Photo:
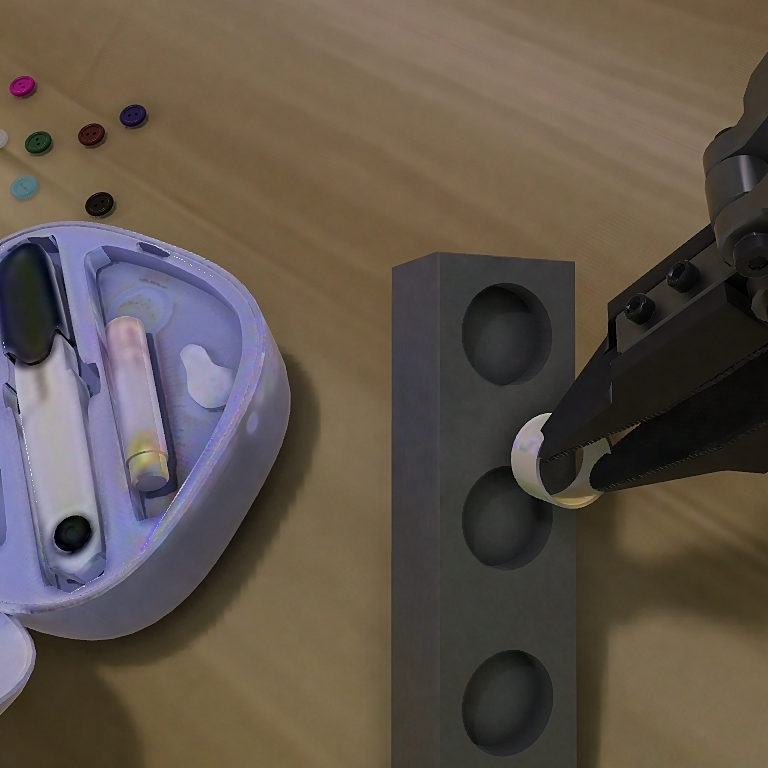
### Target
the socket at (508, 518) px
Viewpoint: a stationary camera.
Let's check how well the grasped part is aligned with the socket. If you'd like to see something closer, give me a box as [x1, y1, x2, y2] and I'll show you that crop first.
[320, 210, 760, 650]
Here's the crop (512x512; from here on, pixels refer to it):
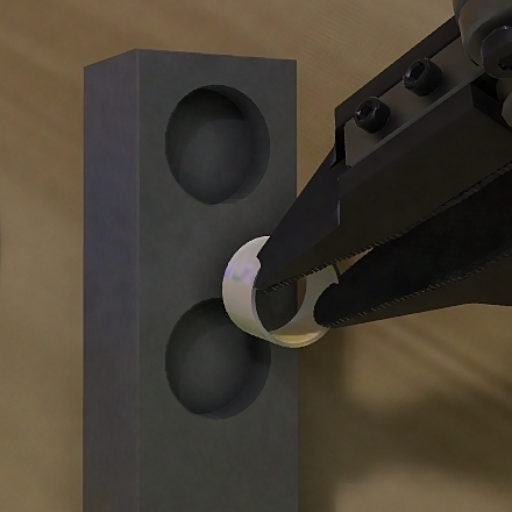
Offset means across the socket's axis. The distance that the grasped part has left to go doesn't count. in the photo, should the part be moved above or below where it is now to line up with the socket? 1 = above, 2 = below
2
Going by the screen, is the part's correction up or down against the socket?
The correction is down on the screen.
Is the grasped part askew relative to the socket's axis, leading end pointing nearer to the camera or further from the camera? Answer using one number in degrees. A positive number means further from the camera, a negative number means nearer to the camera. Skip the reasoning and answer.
1
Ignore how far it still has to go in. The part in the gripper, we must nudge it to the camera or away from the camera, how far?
To the camera, 5.2 mm.
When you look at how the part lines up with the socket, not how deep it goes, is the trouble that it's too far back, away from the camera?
Yes
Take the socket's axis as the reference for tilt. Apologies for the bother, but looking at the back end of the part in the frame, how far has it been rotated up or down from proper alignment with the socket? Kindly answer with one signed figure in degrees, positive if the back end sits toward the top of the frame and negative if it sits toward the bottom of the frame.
-6°
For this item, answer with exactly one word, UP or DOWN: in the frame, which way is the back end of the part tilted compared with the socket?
DOWN
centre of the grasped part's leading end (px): [267, 286]
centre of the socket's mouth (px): [219, 358]
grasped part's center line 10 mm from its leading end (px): [295, 294]
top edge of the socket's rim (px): [228, 297]
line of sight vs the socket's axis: 31°
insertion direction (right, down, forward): [-0.38, 0.02, 0.92]
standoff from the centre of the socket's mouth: 5.0 mm
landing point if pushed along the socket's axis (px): [253, 284]
